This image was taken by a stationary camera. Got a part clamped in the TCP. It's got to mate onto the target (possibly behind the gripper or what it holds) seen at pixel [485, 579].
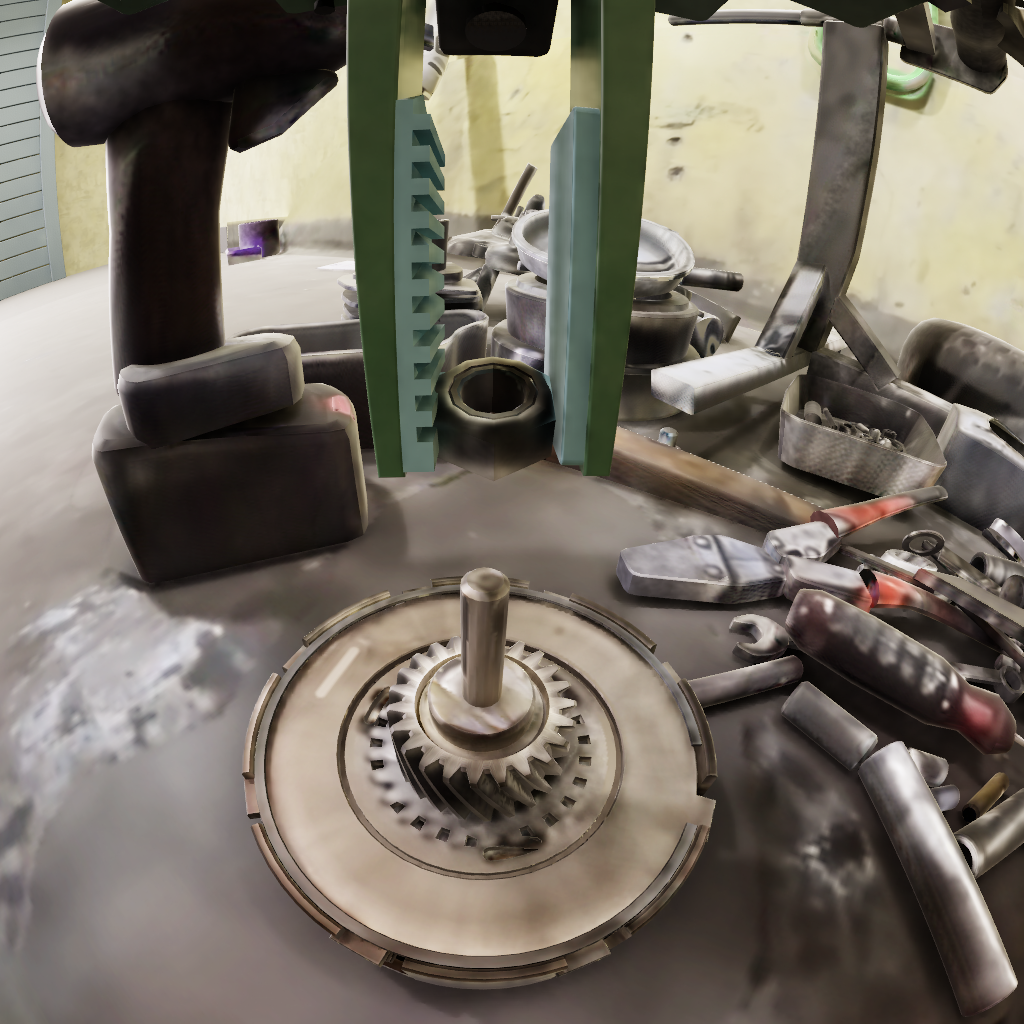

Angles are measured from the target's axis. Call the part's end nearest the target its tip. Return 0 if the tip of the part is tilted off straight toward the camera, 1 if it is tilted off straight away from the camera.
1
